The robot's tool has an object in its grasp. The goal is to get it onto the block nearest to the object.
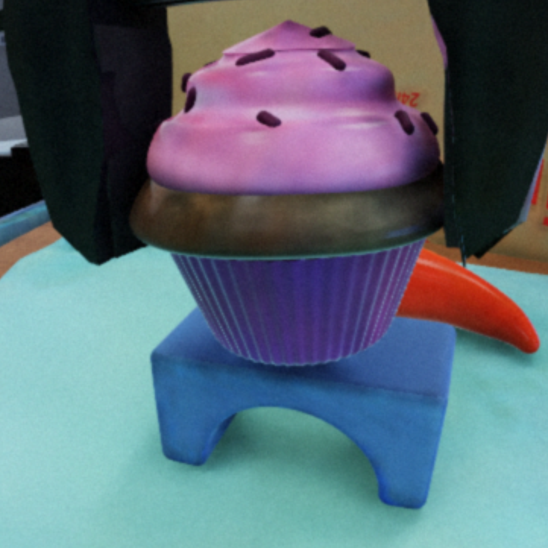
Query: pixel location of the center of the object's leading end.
(302, 324)
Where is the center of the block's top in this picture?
(311, 333)
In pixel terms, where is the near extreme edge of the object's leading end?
(300, 371)
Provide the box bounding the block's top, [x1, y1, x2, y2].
[150, 287, 456, 396]
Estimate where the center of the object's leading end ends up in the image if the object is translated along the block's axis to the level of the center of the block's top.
(301, 371)
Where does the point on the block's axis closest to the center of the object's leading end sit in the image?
(312, 289)
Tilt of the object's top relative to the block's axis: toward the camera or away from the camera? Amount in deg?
0.4° away
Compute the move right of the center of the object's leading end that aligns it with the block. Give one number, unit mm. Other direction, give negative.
1.8
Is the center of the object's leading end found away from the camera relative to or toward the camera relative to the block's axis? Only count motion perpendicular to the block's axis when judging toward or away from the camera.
toward
